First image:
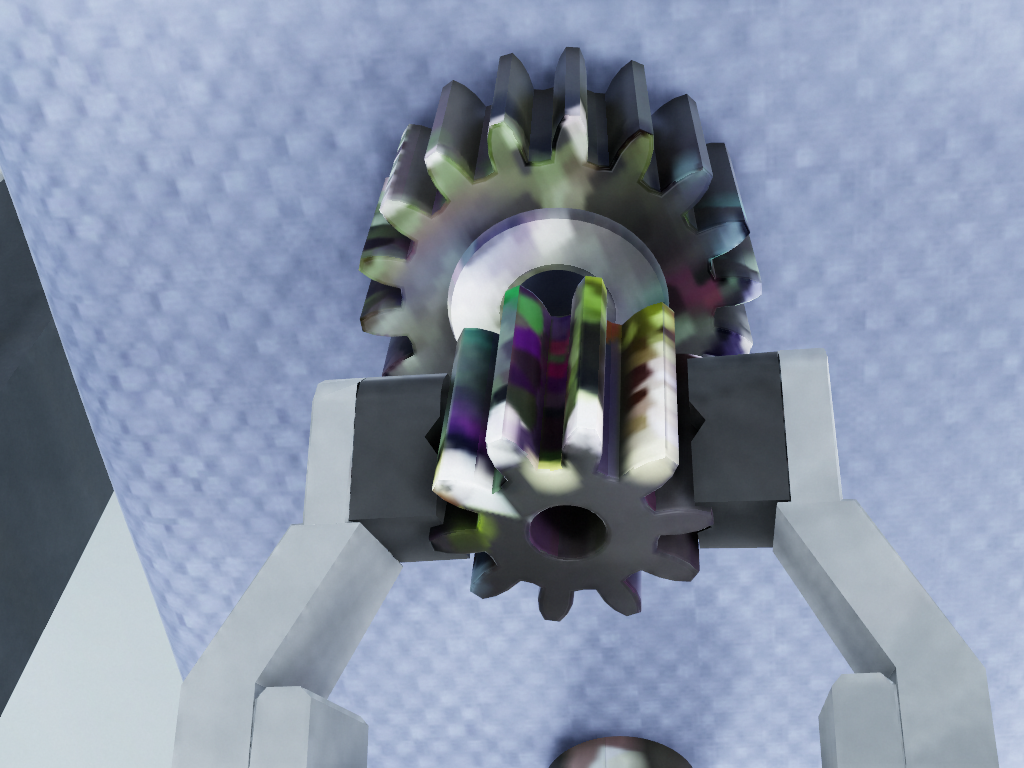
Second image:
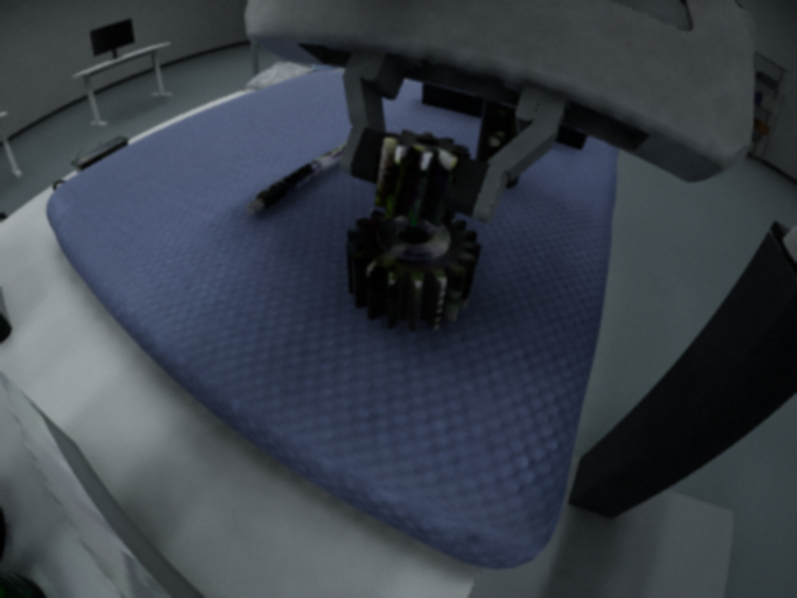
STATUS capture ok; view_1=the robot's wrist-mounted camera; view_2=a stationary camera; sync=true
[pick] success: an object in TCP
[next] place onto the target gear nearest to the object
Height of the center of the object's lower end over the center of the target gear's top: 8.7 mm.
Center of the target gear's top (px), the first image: x=557, y=316
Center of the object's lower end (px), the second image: x=415, y=207
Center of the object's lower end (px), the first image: x=577, y=376
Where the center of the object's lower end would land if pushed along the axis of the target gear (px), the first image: x=577, y=338
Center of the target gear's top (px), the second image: x=414, y=232
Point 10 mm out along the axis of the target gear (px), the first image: x=556, y=359
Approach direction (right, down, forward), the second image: [-0.04, 0.70, 0.71]

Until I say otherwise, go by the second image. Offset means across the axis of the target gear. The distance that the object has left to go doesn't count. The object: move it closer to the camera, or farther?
Closer

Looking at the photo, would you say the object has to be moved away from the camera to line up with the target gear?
No
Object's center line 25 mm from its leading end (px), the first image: x=567, y=533
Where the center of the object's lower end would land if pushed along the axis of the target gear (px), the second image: x=413, y=226

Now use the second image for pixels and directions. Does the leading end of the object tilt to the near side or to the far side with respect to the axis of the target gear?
Near side

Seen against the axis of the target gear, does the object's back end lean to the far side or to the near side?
Far side
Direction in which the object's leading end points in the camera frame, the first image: [0.08, -0.66, 0.75]
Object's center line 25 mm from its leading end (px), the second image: x=428, y=142
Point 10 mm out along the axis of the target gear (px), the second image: x=416, y=209

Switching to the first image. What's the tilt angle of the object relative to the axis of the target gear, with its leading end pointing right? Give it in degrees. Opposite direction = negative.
2

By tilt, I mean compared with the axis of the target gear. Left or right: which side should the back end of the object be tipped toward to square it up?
Right

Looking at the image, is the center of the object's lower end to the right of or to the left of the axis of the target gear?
Right
